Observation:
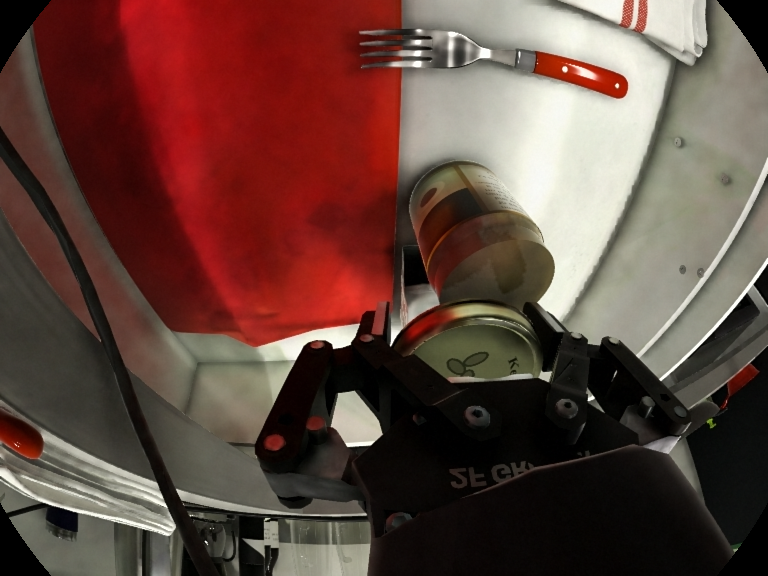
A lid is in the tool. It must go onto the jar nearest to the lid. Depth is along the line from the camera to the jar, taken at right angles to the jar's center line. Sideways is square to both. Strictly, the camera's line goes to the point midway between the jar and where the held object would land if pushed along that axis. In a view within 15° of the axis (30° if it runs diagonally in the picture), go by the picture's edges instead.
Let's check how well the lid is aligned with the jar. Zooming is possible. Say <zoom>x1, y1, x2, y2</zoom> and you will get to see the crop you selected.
<zoom>230, 160, 580, 510</zoom>
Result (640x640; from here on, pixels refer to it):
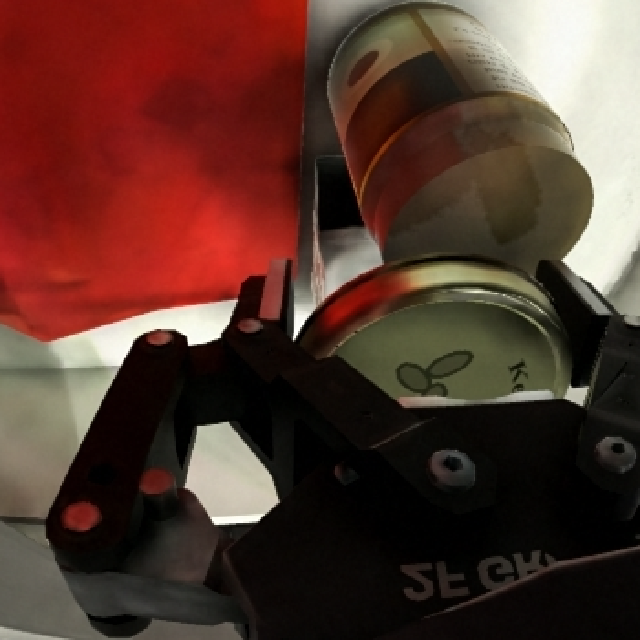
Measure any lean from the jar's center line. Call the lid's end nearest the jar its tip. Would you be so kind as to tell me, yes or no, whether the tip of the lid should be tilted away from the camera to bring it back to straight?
No
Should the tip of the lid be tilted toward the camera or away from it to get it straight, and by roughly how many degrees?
Toward the camera, 19°
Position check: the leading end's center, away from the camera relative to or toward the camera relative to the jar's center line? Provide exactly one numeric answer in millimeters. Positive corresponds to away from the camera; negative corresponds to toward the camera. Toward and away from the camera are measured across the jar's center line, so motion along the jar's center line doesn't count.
1
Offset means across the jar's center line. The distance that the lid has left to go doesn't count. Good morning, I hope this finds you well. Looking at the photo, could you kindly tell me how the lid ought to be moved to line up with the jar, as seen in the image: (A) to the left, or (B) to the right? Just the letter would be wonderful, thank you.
B
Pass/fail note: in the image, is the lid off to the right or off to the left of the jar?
Off to the left
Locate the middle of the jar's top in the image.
(493, 236)
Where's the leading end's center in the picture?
(429, 373)
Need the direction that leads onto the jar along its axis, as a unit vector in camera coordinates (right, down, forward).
[-0.09, -0.72, 0.68]
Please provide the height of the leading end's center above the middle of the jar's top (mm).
34 mm
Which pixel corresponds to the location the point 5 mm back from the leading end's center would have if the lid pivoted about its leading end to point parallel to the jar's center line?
(433, 389)
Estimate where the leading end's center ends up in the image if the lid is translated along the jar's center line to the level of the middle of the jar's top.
(401, 275)
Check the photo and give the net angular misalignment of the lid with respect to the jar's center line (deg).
19°
